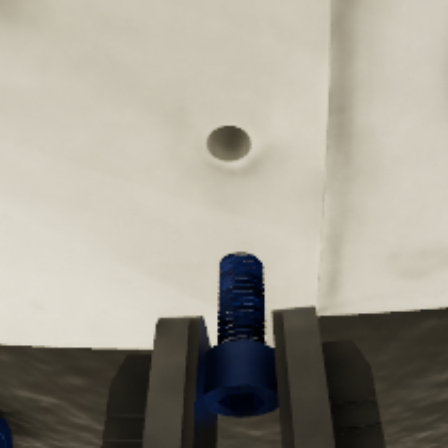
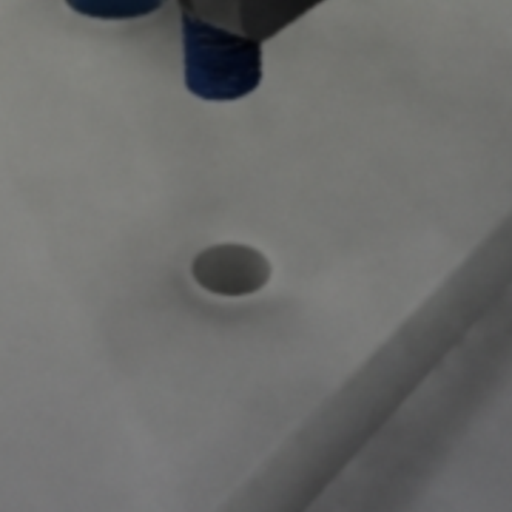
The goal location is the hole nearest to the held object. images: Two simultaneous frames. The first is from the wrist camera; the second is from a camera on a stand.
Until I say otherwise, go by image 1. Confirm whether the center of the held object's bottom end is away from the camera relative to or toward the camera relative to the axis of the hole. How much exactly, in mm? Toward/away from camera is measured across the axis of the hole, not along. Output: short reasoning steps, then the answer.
Image 1: leading end at (241, 265), hole at (229, 144)
Image 2: leading end at (223, 81), hole at (232, 267)
Let g be the gap along the axis, d the offset away from image 1's camera, and s the offset to the right in image 1
s ≈ 2.7 mm
In image 1 it looks 21.1 mm out along the axis: 0.6 g + 0.8 d - 0.01 s = 21.1
In image 2 it looks 18.6 mm out along the axis: 0.77 g - 0.48 d - 0.43 s = 18.6
Solving: g = 28.7 mm, d = 4.9 mm
Answer: away, 4.9 mm
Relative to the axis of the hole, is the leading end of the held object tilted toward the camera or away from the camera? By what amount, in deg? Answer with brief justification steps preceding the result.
If it were straight, the held object would be seen about 48° from end-on
It's seen about 52° from end-on
Its rear end leans 52 - 48 = 4° away from the camera, so its leading end points toward the camera
Answer: toward, 4 degrees
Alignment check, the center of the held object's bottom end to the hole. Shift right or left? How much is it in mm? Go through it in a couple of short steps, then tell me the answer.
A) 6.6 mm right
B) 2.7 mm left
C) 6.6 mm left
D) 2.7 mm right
Leading end at (241, 265), hole at (229, 144)
Gap along the axis ≈ 28.9 mm
Pushed straight in, it lands at (241, 163)
Its miss has a component of 12.8 px right
Scale that way ≈ 4.77 px/mm
Offset = 12.8 / 4.77 = 2.7 mm
Answer: B
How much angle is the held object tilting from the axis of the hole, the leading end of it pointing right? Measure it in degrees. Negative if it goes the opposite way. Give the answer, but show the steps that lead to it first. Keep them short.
Leading end at (241, 265)
20 mm back along its center line: (241, 365)
If it were straight, that would be at (241, 361)
The difference has a component of 0.8 px right
At about 6.48 px/mm, that's 0.8 / 6.48 = 0.1 mm
Its rear end leans asin(0.1 / 20) = 0° that way
Answer: 0
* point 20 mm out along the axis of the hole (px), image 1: (227, 210)
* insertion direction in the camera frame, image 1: [0.01, -0.63, 0.78]
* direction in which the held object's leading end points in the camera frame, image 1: [0.00, -0.68, 0.73]
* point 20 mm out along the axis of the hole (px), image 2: (234, 124)
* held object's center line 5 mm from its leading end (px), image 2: (221, 39)
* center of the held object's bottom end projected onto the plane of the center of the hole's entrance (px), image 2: (220, 298)
